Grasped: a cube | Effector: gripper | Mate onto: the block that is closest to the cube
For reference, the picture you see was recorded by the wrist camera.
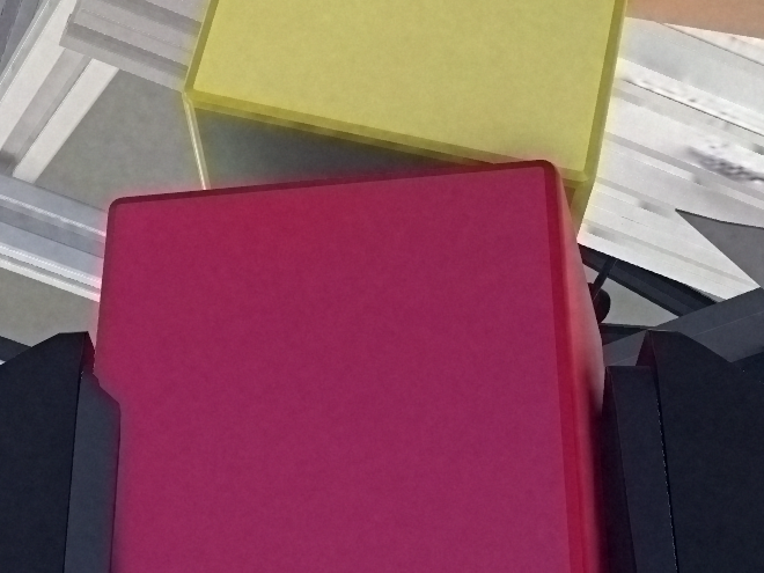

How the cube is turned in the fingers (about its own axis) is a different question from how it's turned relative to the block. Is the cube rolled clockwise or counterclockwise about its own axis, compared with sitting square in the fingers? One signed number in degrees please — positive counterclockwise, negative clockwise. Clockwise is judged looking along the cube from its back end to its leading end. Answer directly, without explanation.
+12
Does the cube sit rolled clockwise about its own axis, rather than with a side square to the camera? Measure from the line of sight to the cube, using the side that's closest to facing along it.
no
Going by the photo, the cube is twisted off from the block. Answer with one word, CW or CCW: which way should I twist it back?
CW
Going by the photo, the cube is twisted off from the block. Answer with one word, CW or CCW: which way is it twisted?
CCW
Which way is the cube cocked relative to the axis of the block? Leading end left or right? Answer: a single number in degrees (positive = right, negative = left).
-12
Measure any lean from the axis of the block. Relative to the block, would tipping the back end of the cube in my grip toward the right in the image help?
No
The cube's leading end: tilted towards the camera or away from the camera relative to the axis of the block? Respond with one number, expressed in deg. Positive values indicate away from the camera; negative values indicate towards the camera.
+7
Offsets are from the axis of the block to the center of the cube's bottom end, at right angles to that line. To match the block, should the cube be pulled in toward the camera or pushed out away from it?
Pushed out
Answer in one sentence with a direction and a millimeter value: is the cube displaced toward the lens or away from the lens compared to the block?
It is displaced 4.9 mm toward the lens.
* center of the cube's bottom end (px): [367, 265]
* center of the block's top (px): [379, 219]
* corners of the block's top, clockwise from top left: [175, 97], [597, 186], [553, 324], [208, 246]
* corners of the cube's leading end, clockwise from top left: [104, 193], [557, 151], [601, 329], [219, 353]
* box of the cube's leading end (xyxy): [104, 151, 601, 353]
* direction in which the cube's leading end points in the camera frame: [0.06, -0.83, 0.55]
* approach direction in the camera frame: [0.26, -0.86, 0.43]
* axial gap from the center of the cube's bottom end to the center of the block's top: 5.5 mm
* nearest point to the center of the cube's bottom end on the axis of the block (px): [363, 286]
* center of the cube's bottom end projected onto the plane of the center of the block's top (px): [383, 196]
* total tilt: 14 degrees
